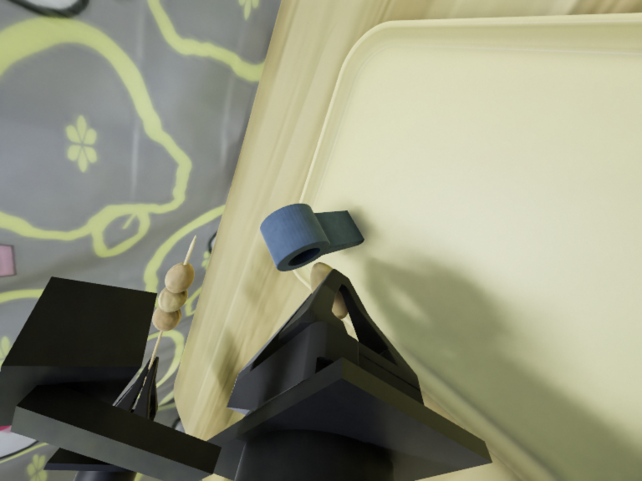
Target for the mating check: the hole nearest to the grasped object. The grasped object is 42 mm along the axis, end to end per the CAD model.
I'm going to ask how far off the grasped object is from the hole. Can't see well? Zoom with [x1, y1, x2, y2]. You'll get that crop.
[250, 220, 380, 350]
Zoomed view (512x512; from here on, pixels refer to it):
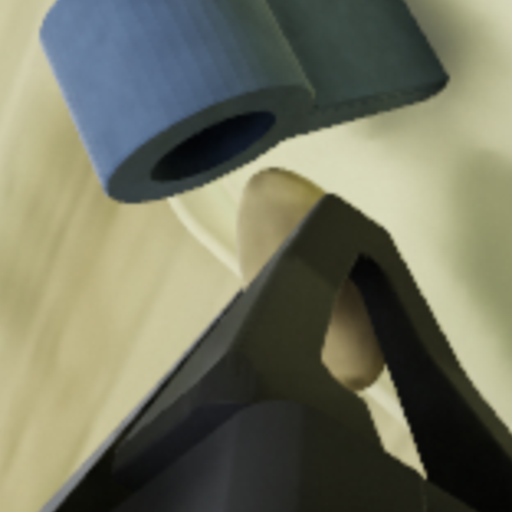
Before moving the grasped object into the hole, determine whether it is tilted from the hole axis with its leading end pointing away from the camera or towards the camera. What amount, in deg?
towards, 1.8°
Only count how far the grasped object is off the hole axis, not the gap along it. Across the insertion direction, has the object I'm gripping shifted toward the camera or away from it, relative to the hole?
It has shifted away from the camera.
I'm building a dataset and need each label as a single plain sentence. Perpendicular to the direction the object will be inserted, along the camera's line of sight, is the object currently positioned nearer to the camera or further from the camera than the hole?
It is positioned further from the camera.
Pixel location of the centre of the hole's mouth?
(213, 147)
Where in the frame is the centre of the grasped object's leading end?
(259, 171)
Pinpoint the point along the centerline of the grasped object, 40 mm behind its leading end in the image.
(361, 375)
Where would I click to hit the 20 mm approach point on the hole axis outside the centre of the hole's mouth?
(261, 246)
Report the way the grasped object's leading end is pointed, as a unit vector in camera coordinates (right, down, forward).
[-0.44, -0.85, 0.31]
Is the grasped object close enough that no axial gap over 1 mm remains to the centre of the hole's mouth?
no
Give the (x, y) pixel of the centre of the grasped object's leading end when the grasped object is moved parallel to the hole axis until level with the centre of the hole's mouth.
(245, 141)
